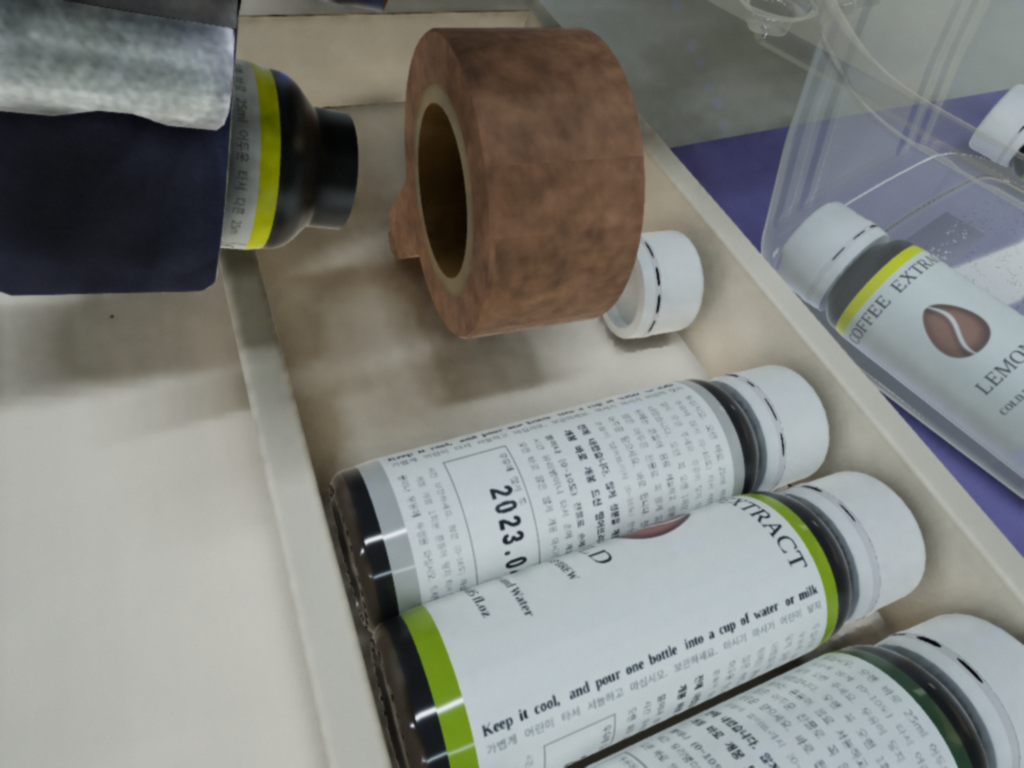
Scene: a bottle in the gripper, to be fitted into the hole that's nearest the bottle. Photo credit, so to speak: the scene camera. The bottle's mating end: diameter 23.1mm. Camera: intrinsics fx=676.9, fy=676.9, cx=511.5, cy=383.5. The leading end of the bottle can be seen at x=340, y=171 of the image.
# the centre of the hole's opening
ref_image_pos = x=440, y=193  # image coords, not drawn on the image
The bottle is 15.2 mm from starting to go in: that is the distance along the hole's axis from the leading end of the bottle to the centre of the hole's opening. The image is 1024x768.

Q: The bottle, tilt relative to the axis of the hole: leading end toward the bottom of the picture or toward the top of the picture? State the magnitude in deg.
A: Down, 11°
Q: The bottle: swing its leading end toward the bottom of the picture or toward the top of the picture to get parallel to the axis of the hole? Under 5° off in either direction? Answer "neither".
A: Up
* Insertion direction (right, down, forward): [0.93, -0.17, 0.32]
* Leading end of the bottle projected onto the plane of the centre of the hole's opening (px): x=443, y=164
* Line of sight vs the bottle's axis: 73°
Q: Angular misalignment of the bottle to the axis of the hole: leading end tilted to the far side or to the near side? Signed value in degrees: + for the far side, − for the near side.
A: +10
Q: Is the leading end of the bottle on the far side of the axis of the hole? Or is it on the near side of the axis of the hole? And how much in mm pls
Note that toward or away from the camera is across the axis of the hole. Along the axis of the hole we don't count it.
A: Near side, 3.2 mm
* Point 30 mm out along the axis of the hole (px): x=235, y=211
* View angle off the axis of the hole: 75°
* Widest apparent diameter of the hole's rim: 177 px
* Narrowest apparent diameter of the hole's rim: 45 px
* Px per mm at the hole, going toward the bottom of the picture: 6.7
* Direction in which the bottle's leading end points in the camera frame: [0.85, -0.02, 0.52]
